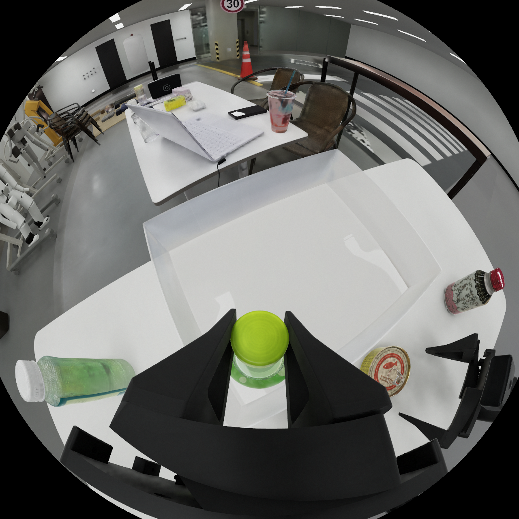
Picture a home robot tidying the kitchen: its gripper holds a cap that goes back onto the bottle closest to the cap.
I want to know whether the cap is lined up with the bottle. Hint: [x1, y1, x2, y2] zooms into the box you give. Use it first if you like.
[210, 270, 320, 380]
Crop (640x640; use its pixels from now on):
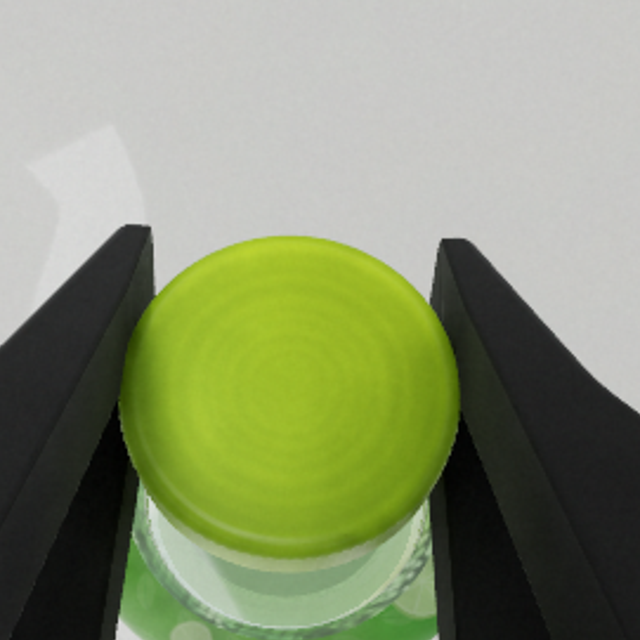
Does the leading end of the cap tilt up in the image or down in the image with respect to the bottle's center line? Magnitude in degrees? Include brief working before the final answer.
Leading end at (288, 416)
10 mm back along its center line: (289, 392)
If it were straight, that would be at (288, 417)
The difference has a component of 24.7 px up in the image
At about 11.36 px/mm, that's 24.7 / 11.36 = 2.2 mm
Its back end leans asin(2.2 / 10) = 13° that way, so its leading end points down in the image
=> down, 13°
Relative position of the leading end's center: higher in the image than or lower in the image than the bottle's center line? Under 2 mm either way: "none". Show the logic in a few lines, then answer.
Leading end at (288, 416), bottle at (285, 505)
Gap along the axis ≈ 7.1 mm
Pushed straight on, it lands at (288, 416)
Its miss has a component of 88.6 px up in the image
Scale that way ≈ 9.7 px/mm
Offset = 88.6 / 9.7 = 9.1 mm
=> higher
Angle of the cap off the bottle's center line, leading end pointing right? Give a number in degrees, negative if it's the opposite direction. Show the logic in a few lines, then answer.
Leading end at (288, 416)
10 mm back along its center line: (289, 392)
If it were straight, that would be at (288, 417)
The difference has a component of 1.3 px right
At about 11.68 px/mm, that's 1.3 / 11.68 = 0.1 mm
Its back end leans asin(0.1 / 10) = 1° that way, so its leading end points left
=> -1
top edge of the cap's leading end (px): (288, 269)
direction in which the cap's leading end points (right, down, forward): [-0.01, 0.59, 0.81]
